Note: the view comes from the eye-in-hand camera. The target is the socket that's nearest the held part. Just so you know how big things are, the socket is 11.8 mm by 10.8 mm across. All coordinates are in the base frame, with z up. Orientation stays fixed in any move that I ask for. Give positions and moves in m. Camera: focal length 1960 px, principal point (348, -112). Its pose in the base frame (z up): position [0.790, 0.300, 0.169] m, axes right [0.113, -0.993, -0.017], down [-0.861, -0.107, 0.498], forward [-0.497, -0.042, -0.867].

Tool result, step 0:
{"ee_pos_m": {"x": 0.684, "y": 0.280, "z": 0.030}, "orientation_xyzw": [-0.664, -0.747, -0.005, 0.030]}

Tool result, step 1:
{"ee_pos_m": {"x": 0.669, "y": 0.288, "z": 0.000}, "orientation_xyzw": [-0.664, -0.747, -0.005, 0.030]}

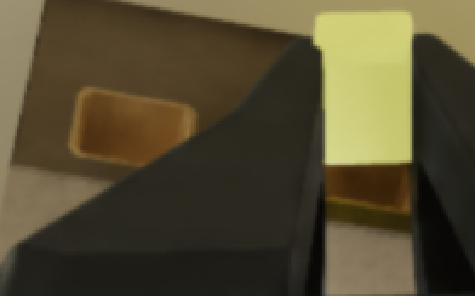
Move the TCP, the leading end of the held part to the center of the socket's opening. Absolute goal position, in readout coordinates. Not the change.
{"x": 0.662, "y": 0.287, "z": -0.004}
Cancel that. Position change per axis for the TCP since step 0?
{"x": -0.015, "y": 0.008, "z": -0.030}
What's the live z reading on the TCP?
0.000 m
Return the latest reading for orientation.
[-0.664, -0.747, -0.005, 0.030]
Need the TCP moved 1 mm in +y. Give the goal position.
{"x": 0.669, "y": 0.289, "z": 0.000}
